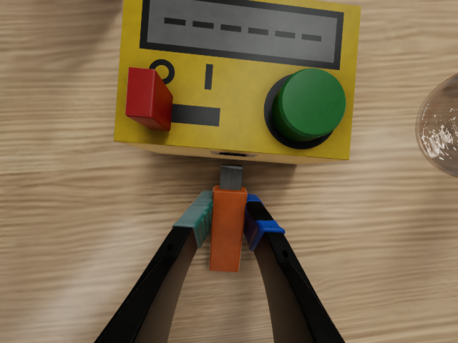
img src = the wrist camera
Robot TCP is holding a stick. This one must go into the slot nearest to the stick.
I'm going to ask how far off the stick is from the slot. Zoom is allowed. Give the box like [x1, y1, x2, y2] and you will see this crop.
[160, 140, 300, 280]
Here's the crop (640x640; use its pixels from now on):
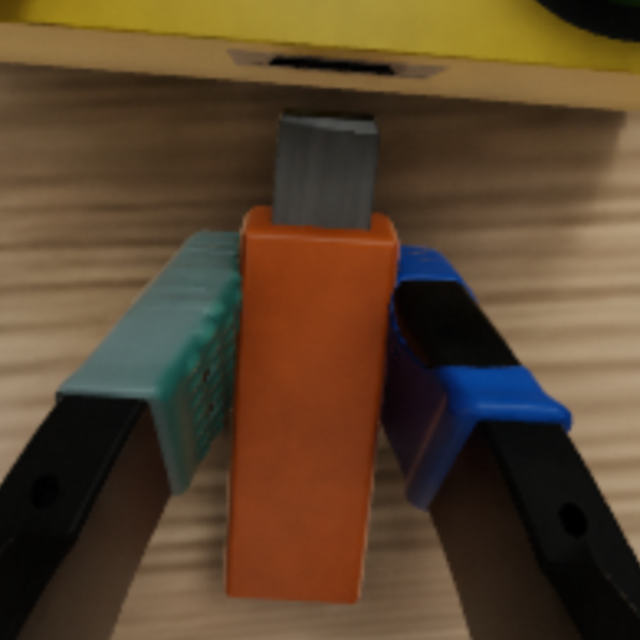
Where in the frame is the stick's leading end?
(329, 113)
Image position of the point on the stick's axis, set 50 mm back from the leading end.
(301, 455)
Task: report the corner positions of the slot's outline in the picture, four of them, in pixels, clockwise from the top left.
(270, 56), (402, 67), (391, 74), (272, 64)
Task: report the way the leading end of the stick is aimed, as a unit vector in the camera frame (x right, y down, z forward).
[0.07, -0.96, -0.25]
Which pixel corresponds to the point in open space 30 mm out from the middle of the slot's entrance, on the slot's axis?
(315, 321)
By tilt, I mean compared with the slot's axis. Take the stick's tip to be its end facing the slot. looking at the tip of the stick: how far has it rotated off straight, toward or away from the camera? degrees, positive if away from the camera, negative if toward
-14°
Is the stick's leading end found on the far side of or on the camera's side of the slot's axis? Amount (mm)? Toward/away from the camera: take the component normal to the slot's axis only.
Unclear from this view: probably between 2.0 mm to the camera's side and 12.0 mm to the far side. I'd look again from closer, or from another side.
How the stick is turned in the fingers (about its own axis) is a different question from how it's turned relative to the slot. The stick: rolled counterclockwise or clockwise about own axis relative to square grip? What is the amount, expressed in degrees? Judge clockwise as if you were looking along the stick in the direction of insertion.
0°
